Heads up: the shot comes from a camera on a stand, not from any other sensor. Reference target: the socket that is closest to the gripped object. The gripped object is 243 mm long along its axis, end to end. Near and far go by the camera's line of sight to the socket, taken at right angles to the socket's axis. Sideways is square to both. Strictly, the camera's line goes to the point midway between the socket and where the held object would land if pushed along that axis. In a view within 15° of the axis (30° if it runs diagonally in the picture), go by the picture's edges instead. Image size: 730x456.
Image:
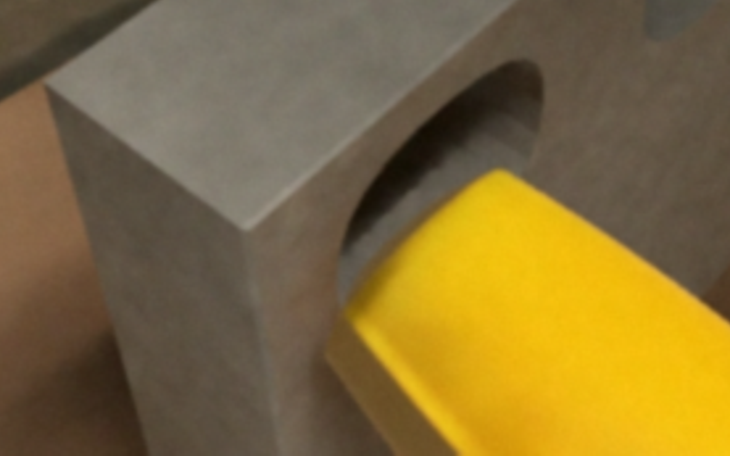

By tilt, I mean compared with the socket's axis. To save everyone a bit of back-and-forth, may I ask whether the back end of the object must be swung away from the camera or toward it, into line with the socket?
Toward
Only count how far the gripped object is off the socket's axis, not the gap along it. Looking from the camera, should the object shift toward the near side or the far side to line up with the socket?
Far side
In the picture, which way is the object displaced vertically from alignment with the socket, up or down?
Down
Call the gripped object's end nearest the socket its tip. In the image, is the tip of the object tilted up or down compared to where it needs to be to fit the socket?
up
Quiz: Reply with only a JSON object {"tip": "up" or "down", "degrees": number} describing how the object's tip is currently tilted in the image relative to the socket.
{"tip": "up", "degrees": 7}
